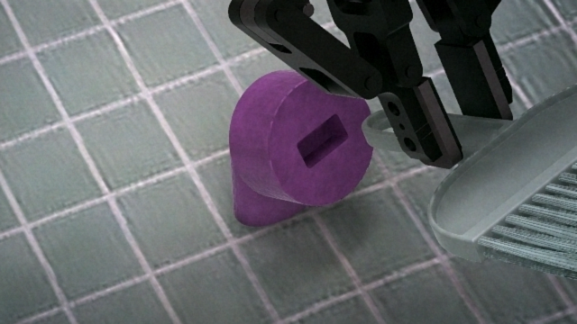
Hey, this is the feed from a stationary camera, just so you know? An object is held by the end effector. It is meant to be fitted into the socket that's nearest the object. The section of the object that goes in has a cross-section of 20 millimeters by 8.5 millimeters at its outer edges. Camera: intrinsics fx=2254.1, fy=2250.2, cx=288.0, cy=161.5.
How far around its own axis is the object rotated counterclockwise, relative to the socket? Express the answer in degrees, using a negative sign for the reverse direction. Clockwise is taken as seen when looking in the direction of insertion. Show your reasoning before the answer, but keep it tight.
Across its leading end, its midline runs from (367,115) to (374,132)
Matched to the socket, that would run from (366,115) to (375,132)
So it's rolled about 1° clockwise
Answer: -1
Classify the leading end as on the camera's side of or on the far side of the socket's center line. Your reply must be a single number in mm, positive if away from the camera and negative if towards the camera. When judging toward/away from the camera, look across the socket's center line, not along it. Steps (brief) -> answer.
Leading end at (371,124), socket at (322,141)
Gap along the axis ≈ 34.6 mm
Pushed straight in, it lands at (320,116)
Its miss has a component of 6.0 px towards the camera
Scale that way ≈ 1.92 px/mm
Offset = 6.0 / 1.92 = 3.1 mm
Answer: -3.1
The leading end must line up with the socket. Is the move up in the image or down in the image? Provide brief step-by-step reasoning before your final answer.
Leading end at (371,124), socket at (322,141)
Gap along the axis ≈ 34.6 mm
Pushed straight in, it lands at (320,116)
Its miss has a component of 24.0 px up in the image
Scale that way ≈ 2.39 px/mm
Offset = 24.0 / 2.39 = 10.0 mm
Answer: down
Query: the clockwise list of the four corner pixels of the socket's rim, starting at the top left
(295,144), (337,112), (349,137), (308,170)
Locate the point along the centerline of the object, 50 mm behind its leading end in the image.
(449,137)
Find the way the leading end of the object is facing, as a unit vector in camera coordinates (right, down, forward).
[-0.58, -0.12, 0.81]
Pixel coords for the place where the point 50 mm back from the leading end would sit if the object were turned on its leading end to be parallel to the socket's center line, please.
(449,136)
